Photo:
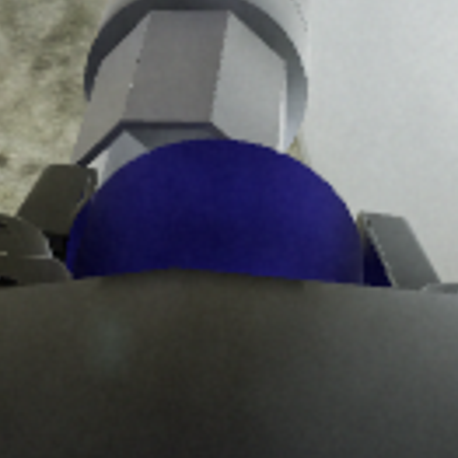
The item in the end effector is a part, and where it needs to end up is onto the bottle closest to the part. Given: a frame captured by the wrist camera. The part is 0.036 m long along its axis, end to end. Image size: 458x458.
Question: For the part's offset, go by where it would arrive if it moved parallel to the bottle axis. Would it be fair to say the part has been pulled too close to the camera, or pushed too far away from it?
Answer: pulled
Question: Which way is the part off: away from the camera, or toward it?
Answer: toward
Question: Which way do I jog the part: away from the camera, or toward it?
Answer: away
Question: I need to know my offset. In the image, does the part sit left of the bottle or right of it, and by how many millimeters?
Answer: Right of it, 7.1 mm
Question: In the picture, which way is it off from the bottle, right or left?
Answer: right
